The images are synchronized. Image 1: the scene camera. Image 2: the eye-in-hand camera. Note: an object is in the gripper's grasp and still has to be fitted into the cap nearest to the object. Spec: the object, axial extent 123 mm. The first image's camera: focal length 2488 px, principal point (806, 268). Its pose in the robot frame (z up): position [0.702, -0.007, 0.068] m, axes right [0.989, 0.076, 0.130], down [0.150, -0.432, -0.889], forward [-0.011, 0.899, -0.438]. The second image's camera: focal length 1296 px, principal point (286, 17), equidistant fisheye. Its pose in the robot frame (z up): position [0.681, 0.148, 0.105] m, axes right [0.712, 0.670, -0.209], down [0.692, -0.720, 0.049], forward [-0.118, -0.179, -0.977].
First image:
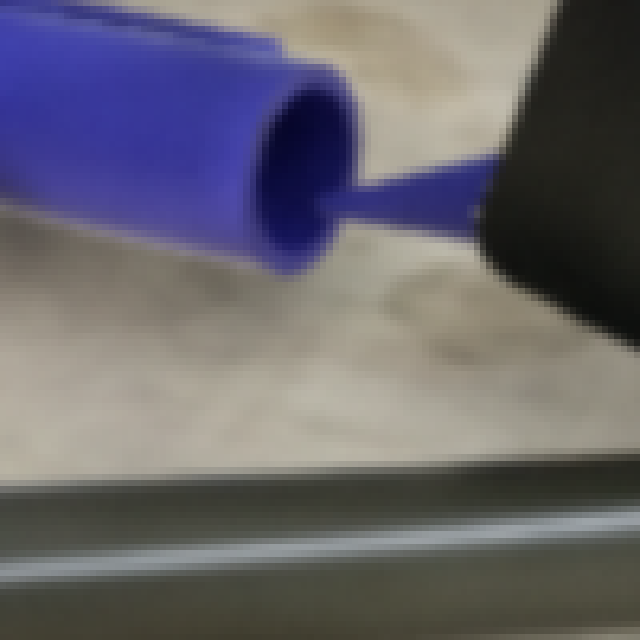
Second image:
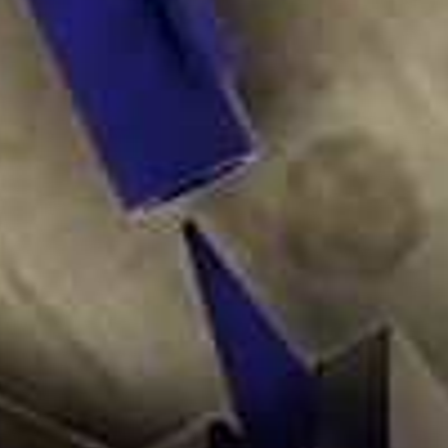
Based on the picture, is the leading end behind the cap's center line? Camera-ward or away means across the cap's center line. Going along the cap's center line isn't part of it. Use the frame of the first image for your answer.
No
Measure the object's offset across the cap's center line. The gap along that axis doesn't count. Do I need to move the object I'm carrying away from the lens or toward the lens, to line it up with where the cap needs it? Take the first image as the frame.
I need to move it away from the lens.
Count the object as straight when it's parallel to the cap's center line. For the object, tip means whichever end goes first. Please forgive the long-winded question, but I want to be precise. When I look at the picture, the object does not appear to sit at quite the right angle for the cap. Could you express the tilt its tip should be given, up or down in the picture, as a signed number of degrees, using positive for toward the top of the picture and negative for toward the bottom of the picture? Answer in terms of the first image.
+12°
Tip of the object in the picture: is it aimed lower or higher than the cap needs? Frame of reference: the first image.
lower
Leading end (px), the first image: (318, 206)
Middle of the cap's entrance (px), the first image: (304, 169)
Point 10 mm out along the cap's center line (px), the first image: (465, 202)
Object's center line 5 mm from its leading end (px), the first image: (400, 203)
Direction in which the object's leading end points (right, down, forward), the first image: [-0.94, 0.02, 0.33]
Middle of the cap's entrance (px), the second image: (193, 185)
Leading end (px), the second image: (186, 222)
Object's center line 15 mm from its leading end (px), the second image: (273, 392)
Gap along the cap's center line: 2.3 mm
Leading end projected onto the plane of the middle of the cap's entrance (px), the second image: (173, 196)
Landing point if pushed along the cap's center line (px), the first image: (282, 198)
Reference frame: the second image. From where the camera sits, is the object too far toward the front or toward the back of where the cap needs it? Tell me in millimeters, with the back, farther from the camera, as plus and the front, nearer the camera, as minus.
+1.6 mm
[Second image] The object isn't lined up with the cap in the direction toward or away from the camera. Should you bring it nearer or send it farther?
Nearer
